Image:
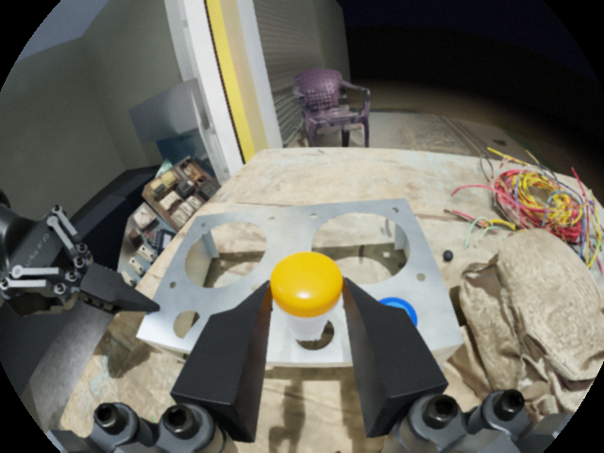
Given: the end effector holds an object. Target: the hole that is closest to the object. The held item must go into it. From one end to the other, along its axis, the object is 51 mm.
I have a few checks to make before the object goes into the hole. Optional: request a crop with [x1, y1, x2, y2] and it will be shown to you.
[260, 280, 370, 390]
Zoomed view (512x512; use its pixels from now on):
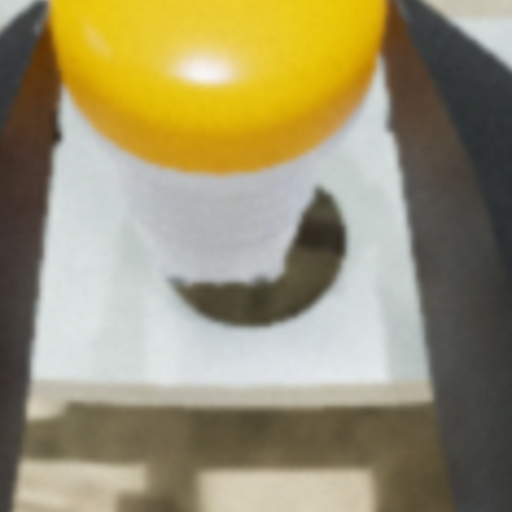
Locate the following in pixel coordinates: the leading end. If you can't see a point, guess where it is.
(217, 244)
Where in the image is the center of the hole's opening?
(253, 241)
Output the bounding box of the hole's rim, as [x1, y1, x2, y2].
[162, 160, 346, 328]
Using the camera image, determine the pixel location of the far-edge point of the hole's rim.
(230, 164)
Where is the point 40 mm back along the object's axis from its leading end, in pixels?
(217, 39)
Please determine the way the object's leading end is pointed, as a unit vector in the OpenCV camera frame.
[0.02, 0.79, 0.61]
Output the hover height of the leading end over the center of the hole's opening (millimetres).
2 mm
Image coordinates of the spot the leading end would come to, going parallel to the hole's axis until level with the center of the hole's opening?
(220, 251)
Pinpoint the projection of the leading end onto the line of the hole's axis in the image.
(251, 234)
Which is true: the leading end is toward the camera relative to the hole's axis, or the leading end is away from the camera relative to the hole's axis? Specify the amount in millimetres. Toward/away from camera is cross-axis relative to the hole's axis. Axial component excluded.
0 mm
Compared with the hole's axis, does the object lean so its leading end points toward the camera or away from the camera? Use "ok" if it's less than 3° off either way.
ok
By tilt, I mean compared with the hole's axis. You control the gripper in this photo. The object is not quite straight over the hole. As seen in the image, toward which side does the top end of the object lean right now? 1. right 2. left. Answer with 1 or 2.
1
